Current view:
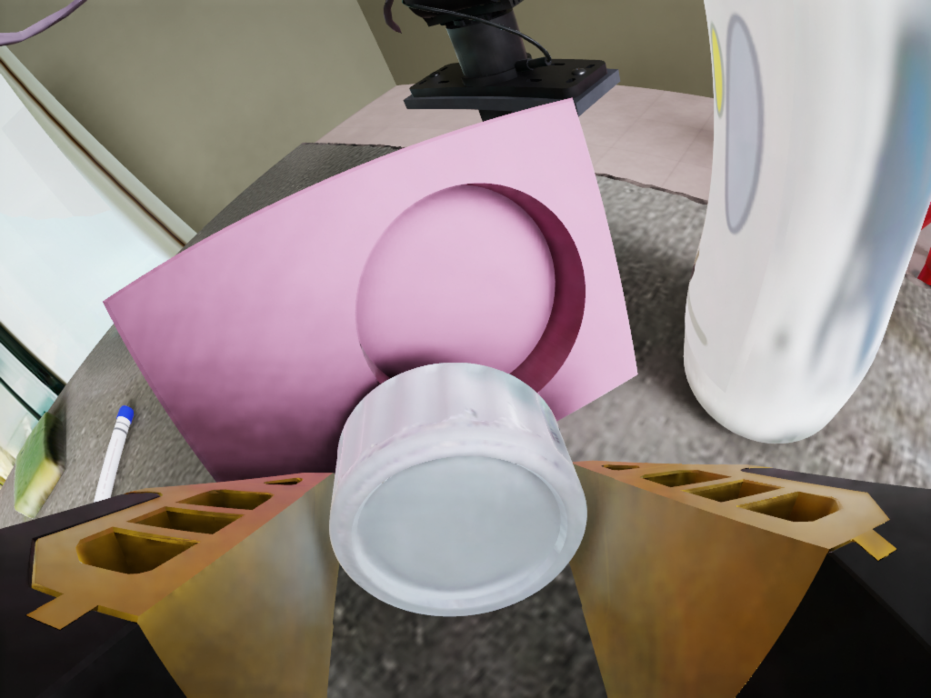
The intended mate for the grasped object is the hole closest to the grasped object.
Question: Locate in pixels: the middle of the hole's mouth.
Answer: (481, 309)

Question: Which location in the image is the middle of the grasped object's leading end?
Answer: (451, 465)

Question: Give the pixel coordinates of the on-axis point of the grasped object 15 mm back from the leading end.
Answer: (457, 514)

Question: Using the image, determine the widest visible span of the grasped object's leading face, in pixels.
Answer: 224

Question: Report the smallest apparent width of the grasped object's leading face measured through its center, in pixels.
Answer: 183

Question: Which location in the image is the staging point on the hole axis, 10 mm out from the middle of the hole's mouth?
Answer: (501, 322)

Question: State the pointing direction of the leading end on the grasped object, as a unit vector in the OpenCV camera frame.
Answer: [-0.10, -0.34, 0.93]

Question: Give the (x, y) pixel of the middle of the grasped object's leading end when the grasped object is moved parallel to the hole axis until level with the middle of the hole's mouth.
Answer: (439, 444)

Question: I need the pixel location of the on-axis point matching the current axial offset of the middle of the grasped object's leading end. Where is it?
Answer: (498, 320)

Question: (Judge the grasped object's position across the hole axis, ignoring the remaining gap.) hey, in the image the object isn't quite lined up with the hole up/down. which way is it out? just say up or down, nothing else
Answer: down

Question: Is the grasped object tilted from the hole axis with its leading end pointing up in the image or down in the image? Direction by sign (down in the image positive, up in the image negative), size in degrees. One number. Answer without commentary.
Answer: 0

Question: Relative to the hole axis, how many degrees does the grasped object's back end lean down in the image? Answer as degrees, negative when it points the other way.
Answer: 0
